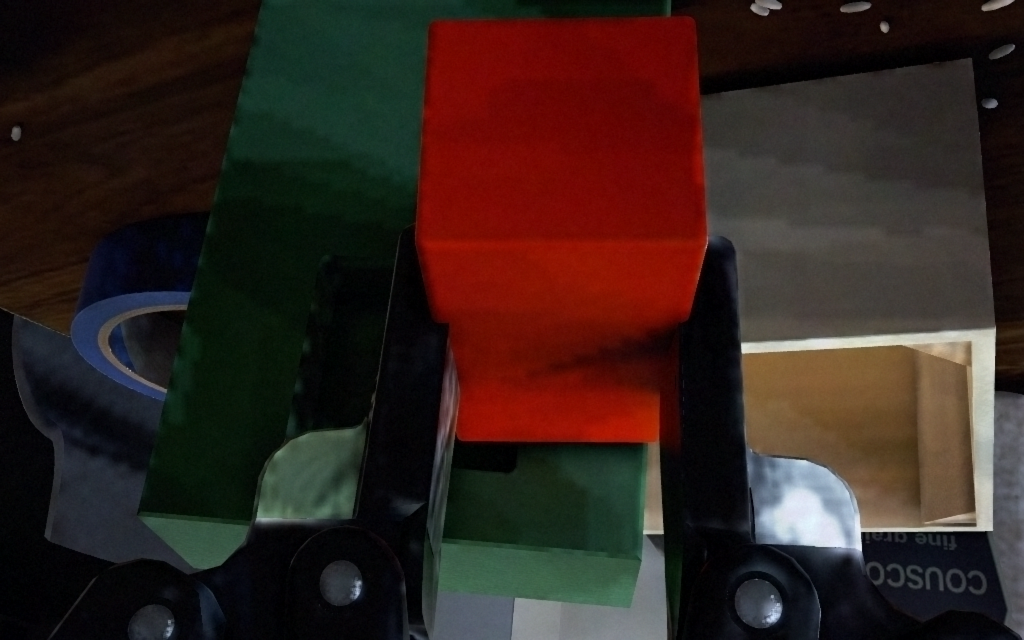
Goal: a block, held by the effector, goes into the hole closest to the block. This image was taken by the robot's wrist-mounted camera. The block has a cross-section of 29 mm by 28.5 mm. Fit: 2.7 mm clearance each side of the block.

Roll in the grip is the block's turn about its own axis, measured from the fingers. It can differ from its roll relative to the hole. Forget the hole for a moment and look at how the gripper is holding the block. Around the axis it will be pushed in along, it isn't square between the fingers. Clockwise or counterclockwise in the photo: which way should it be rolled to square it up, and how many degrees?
clockwise, 3 degrees

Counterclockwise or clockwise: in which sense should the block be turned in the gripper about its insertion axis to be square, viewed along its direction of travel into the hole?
Clockwise

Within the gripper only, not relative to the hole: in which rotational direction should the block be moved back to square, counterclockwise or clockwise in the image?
Clockwise

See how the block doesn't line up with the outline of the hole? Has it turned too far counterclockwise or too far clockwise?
counterclockwise

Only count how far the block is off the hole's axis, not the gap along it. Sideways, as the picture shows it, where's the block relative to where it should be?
Too far right

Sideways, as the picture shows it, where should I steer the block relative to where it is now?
Further left

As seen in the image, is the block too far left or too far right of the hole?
Too far right

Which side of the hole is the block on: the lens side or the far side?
the lens side

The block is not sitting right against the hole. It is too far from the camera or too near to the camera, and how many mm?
Too near to the camera, by 3.7 mm.
